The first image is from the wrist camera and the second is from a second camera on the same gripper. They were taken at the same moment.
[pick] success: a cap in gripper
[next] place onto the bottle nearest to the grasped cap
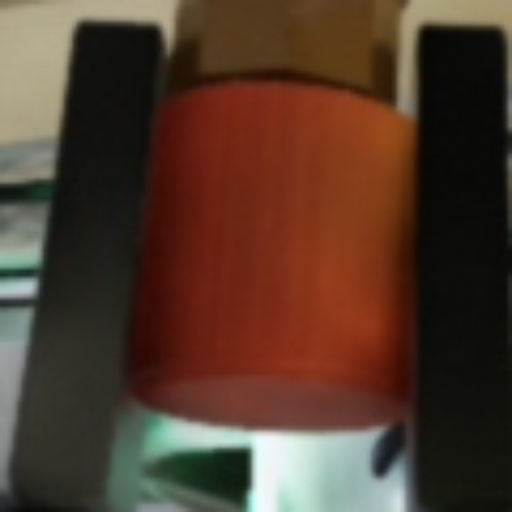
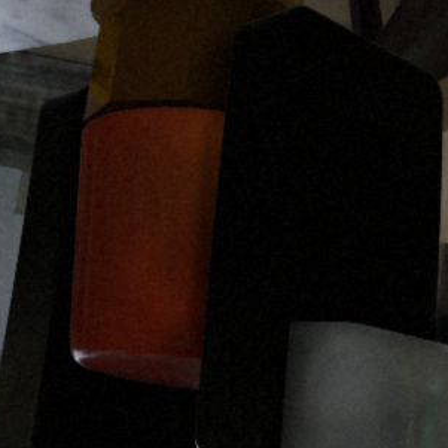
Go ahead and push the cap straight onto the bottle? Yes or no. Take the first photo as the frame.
No. Shift the cap 1 mm left and 2 mm towards the camera. Then slide it straight on.
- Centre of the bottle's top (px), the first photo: (281, 116)
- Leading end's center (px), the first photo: (290, 135)
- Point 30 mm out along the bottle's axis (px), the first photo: (249, 510)
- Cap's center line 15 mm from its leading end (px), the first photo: (276, 319)
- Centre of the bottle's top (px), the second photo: (183, 135)
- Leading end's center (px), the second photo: (204, 148)
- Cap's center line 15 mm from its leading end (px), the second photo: (186, 303)
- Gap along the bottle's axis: 1 mm
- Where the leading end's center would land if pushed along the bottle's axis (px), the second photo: (205, 141)
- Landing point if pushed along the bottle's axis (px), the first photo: (291, 127)

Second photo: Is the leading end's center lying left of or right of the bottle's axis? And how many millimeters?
2 mm right

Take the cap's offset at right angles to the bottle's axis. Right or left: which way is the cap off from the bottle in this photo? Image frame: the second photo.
It's off to the right.
